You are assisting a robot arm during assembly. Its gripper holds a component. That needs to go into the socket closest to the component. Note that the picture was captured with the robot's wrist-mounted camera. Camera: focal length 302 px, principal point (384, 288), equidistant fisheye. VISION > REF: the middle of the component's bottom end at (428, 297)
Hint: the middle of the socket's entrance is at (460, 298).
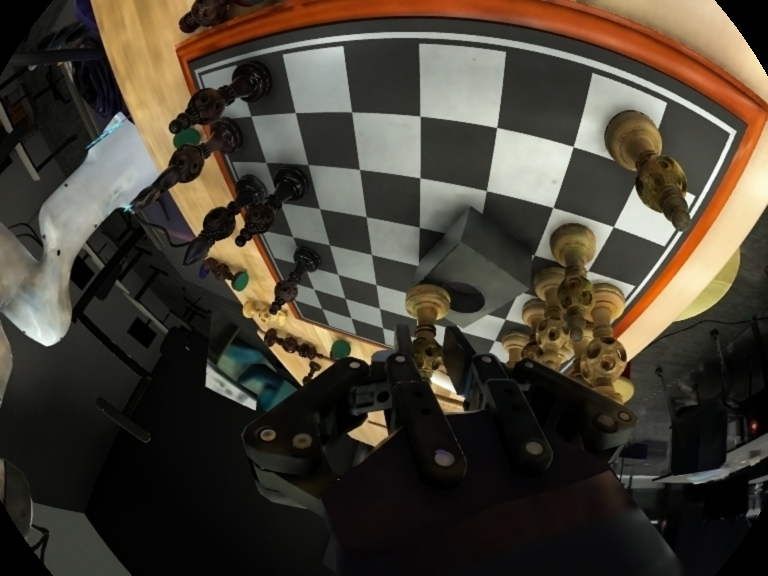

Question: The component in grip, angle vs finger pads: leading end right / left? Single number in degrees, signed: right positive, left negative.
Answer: 8

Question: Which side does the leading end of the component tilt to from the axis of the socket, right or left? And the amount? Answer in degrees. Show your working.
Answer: Leading end at (428, 297)
50 mm back along its center line: (422, 369)
If it were straight, that would be at (401, 367)
The difference has a component of 20.9 px right
At about 1.81 px/mm, that's 20.9 / 1.81 = 11.5 mm
Its rear end leans asin(11.5 / 50) = 13° that way, so its leading end points left
Answer: 13° left

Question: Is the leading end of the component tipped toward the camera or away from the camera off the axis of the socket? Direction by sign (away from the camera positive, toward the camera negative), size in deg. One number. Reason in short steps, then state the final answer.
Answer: If it were straight, the component would be seen about 56° from end-on
It's seen about 52° from end-on
Its rear end leans 56 - 52 = 4° toward the camera, so its leading end points away from the camera
Answer: 4

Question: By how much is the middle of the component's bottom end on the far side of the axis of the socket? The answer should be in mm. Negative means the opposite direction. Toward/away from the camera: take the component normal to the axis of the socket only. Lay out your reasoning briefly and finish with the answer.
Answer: Leading end at (428, 297), socket at (460, 298)
Gap along the axis ≈ 6.3 mm
Pushed straight in, it lands at (431, 290)
Its miss has a component of 1.2 px away from the camera
Scale that way ≈ 0.92 px/mm
Offset = 1.2 / 0.92 = 1.3 mm
Answer: 1.3

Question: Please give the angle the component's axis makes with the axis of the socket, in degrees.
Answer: 14
